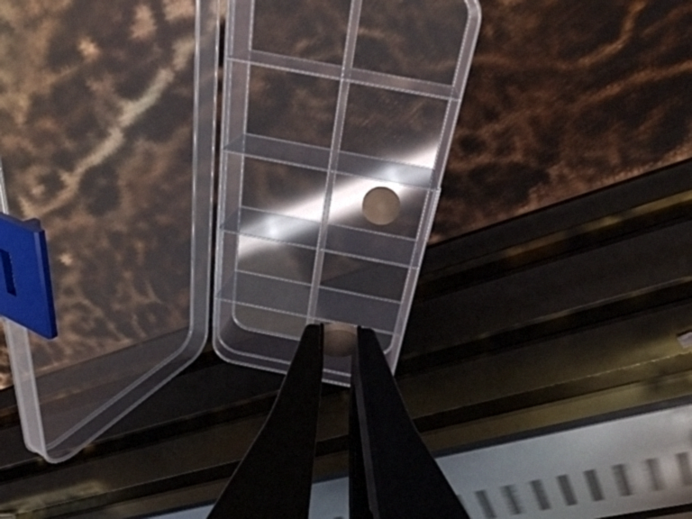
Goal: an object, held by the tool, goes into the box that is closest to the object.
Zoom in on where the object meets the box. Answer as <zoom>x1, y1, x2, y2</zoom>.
<zoom>270, 200, 490, 420</zoom>
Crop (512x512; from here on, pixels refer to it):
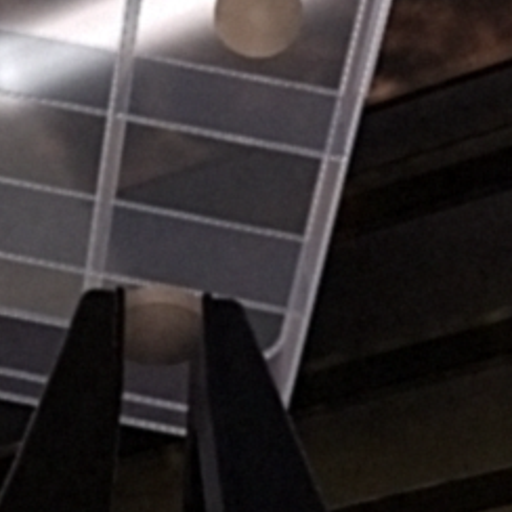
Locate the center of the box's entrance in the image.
x=211, y=217
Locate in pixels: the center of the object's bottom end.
x=159, y=309
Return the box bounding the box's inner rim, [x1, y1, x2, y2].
[90, 117, 341, 312]
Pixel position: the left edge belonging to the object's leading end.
x=108, y=305
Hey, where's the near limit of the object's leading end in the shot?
x=168, y=277
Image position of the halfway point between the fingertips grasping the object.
x=159, y=319
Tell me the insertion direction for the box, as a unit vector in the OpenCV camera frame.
[0.12, -0.45, 0.88]
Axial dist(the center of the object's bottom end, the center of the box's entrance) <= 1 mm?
no
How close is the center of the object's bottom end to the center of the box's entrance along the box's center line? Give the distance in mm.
22 mm
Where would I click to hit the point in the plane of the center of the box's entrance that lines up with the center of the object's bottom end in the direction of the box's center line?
x=181, y=214
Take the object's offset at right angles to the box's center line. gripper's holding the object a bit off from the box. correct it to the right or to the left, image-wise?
to the right
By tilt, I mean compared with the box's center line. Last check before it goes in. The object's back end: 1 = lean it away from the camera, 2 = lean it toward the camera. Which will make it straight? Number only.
2
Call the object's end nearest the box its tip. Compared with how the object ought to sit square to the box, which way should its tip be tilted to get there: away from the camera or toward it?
Away from the camera
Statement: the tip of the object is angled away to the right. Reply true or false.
false
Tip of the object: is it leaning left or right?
Left.
